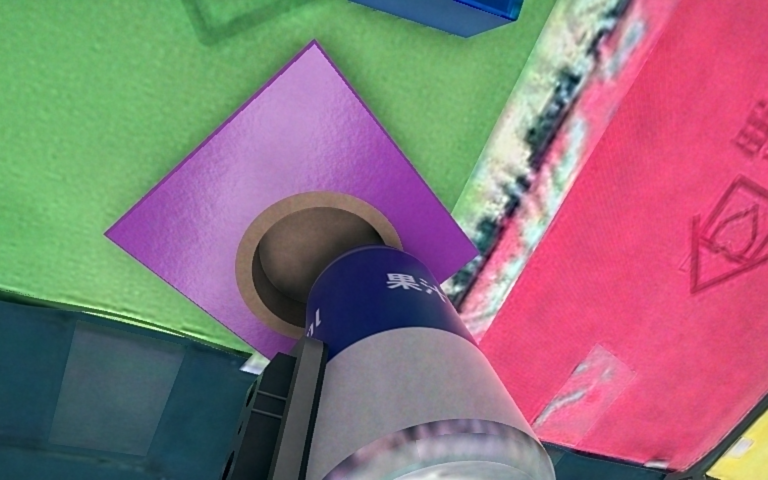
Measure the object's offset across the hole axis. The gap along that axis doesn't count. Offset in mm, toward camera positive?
-13.7 mm
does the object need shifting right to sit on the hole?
no
